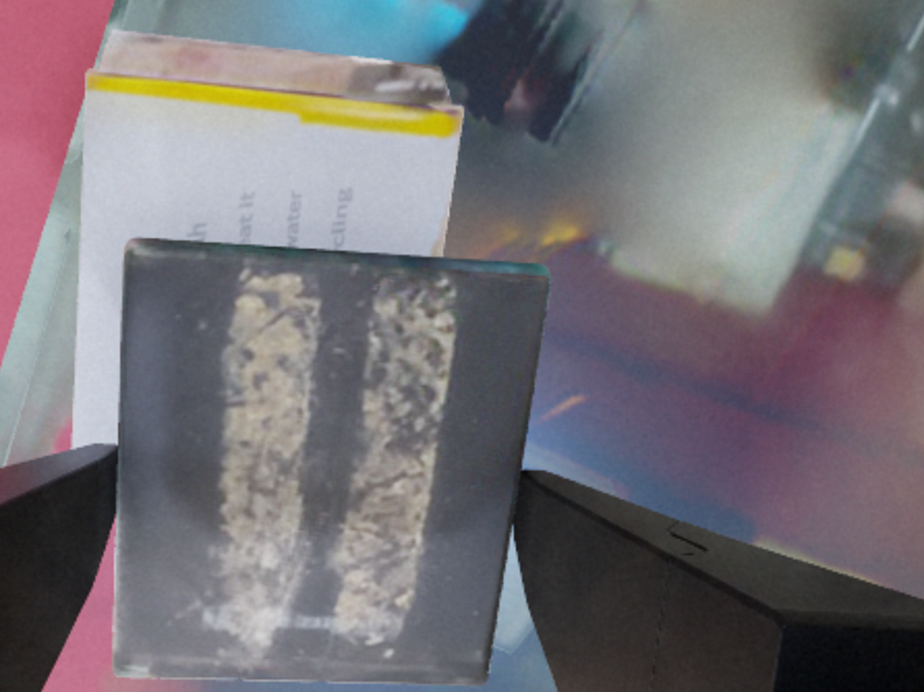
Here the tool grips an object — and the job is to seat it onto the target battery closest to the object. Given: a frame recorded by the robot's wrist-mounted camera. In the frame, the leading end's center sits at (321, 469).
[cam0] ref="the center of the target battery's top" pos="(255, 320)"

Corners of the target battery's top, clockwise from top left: (79, 71), (467, 109), (403, 528), (66, 509)
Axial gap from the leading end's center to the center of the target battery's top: 23 mm
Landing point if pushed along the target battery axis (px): (323, 381)

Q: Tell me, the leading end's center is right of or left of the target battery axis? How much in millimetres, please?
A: 12 mm right

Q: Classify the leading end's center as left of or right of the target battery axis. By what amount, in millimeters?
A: 12 mm right

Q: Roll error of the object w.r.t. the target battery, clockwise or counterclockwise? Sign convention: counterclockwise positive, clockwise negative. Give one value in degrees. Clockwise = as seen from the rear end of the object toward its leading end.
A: 1

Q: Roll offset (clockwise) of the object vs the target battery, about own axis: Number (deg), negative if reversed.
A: -1

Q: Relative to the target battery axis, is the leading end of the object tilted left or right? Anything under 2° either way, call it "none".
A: none

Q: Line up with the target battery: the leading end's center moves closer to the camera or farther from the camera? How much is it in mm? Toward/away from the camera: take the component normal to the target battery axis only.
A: 11 mm closer

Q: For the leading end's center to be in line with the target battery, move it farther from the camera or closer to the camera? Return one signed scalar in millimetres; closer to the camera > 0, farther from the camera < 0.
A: 11

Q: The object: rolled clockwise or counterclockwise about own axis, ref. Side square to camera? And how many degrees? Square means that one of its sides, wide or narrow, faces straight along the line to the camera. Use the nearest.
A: 4° clockwise
